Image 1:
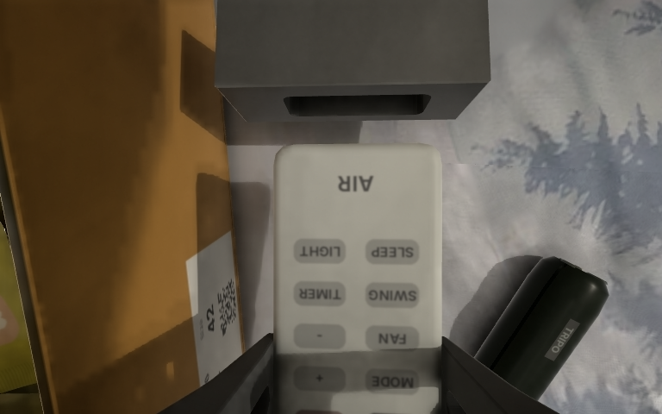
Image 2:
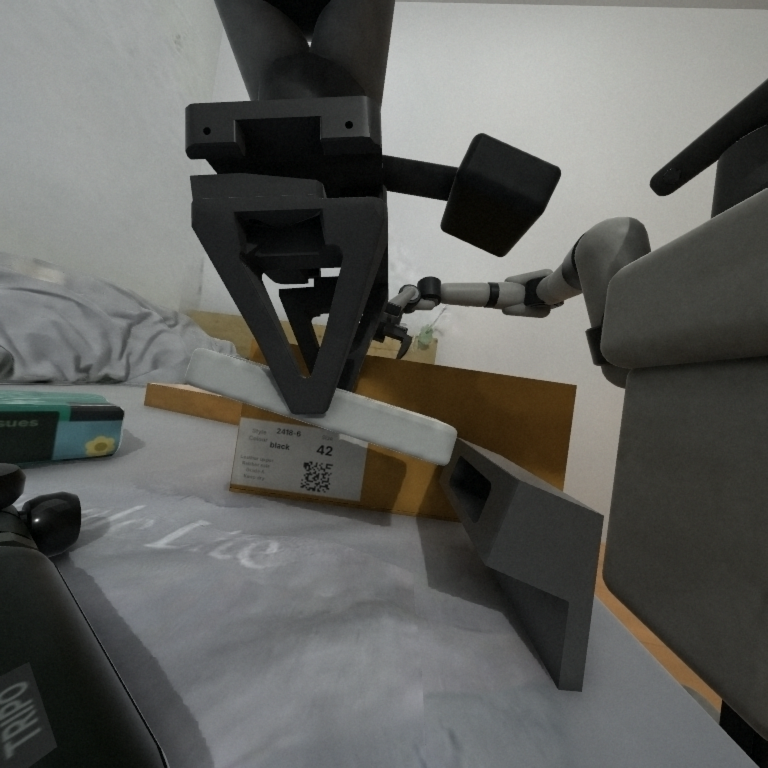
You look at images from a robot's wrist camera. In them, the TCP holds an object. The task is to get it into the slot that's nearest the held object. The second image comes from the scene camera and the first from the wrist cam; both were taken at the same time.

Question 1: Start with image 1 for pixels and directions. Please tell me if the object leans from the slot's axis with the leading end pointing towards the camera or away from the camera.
towards
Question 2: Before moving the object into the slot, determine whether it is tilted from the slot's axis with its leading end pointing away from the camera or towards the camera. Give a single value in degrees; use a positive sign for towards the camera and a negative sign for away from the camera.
5
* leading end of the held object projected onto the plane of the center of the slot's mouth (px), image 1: (356, 86)
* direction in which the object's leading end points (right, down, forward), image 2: [0.95, 0.30, -0.02]
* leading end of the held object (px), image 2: (443, 440)
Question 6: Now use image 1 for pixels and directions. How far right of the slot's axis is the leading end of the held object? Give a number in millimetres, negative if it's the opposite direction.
0
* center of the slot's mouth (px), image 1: (356, 106)
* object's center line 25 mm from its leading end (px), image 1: (356, 231)
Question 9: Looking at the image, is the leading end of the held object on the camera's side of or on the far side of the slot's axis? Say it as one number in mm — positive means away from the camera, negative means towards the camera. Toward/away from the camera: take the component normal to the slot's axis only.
-15
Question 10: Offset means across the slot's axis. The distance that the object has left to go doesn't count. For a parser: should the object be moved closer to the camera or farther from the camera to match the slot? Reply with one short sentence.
It should be moved farther from the camera.
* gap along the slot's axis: 18 mm
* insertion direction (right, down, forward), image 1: [0.00, -1.00, 0.09]
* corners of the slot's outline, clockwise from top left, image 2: (460, 454), (493, 484), (475, 526), (448, 483)
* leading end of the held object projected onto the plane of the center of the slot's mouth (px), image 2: (478, 454)
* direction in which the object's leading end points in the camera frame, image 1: [0.00, -1.00, 0.00]
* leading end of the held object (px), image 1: (356, 146)
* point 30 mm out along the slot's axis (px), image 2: (410, 460)
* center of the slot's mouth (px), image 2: (466, 483)
